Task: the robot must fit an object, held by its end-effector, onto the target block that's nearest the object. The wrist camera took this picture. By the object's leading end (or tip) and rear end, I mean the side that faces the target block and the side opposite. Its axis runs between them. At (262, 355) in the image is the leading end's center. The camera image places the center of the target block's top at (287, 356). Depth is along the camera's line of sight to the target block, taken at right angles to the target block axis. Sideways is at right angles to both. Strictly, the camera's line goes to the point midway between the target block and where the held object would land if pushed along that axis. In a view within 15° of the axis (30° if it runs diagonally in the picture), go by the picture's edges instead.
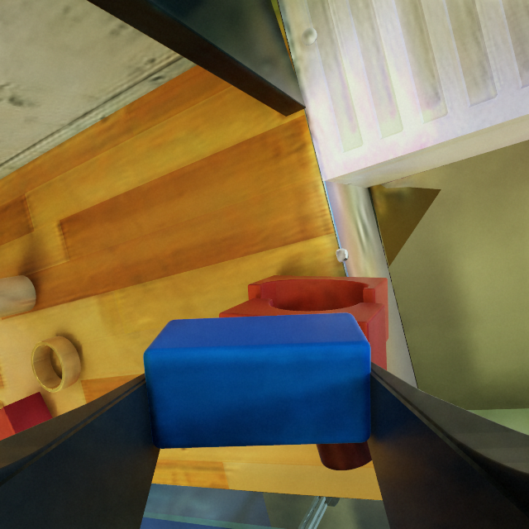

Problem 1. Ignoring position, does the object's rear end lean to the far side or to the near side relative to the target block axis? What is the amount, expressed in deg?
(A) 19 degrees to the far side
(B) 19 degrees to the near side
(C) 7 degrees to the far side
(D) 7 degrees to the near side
B

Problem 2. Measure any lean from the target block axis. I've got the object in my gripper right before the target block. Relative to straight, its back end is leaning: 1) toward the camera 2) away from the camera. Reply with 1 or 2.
1

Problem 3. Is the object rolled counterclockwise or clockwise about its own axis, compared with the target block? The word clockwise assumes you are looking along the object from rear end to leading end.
clockwise

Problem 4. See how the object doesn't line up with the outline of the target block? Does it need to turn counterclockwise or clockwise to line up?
counterclockwise
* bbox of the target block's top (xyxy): [216, 312, 370, 408]
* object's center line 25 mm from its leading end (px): (259, 393)
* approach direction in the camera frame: [0.46, -0.13, 0.88]
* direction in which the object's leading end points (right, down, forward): [0.02, -0.18, 0.98]
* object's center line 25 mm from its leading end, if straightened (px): (220, 385)
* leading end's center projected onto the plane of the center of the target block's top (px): (282, 341)
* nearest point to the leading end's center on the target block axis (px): (267, 372)
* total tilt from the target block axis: 26 degrees
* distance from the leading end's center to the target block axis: 6 mm
